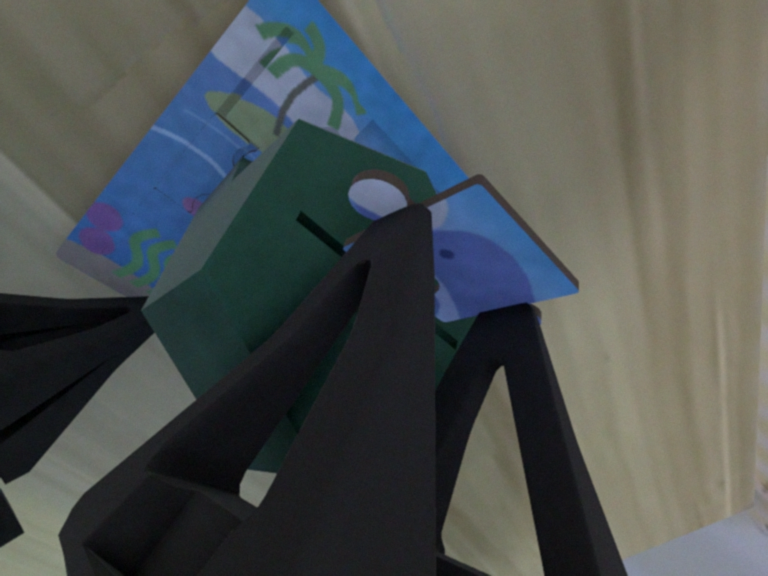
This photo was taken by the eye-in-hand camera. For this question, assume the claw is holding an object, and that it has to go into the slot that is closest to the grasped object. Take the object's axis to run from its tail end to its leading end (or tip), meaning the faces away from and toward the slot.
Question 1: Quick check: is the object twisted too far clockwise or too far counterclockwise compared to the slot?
counterclockwise

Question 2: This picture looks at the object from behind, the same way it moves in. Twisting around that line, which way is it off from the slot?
Counterclockwise.

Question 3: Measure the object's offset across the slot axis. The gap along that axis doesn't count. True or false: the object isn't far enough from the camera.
True

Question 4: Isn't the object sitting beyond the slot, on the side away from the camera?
No
